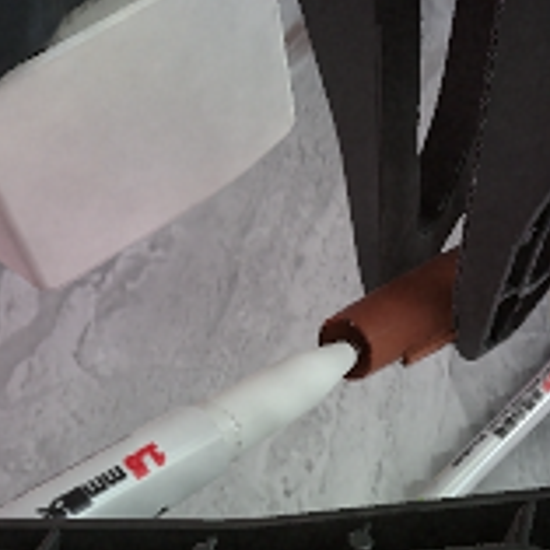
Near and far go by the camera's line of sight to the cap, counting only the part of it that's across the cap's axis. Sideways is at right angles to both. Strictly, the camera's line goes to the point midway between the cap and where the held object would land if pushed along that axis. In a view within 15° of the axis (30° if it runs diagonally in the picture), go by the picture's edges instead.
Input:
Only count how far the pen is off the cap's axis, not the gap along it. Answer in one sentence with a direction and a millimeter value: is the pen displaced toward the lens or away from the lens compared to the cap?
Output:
It is displaced 9.8 mm toward the lens.
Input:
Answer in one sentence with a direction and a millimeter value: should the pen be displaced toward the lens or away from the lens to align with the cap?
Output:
It should be displaced 9.8 mm away from the lens.
